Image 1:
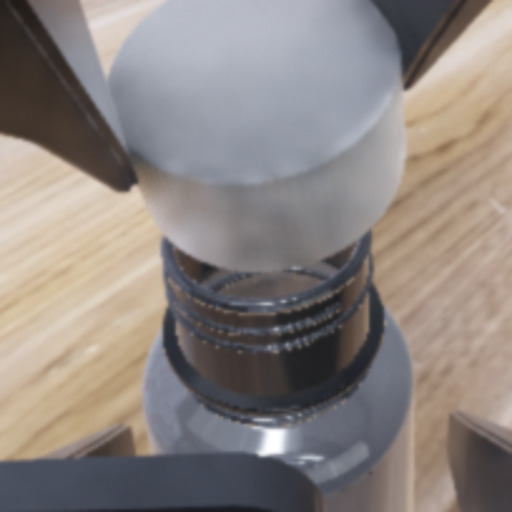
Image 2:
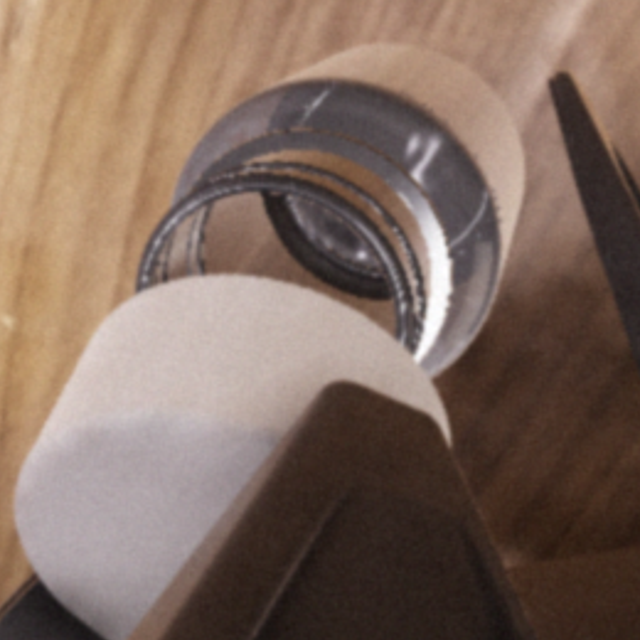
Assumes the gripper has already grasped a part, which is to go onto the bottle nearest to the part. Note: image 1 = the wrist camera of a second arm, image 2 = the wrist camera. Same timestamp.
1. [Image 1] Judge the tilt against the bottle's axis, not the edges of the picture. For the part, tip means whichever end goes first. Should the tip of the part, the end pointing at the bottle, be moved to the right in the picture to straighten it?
No
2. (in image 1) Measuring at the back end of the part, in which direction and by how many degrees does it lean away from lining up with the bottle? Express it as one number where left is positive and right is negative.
+5°
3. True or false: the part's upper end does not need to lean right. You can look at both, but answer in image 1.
false
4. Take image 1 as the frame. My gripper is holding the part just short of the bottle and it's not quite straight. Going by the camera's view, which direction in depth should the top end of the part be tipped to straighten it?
Away from the camera
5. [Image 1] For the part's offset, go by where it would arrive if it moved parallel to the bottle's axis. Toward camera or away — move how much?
6.1 mm away from the camera.
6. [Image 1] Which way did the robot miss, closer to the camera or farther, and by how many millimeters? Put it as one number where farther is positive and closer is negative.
-6.1 mm
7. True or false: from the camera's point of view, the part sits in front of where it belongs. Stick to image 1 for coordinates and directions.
True
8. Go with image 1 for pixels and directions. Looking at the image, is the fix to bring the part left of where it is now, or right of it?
The fix is to bring it left.
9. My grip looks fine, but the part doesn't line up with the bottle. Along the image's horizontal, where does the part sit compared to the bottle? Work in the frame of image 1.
To the right of it.
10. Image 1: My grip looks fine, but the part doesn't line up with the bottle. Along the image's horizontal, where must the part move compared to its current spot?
To the left of it.
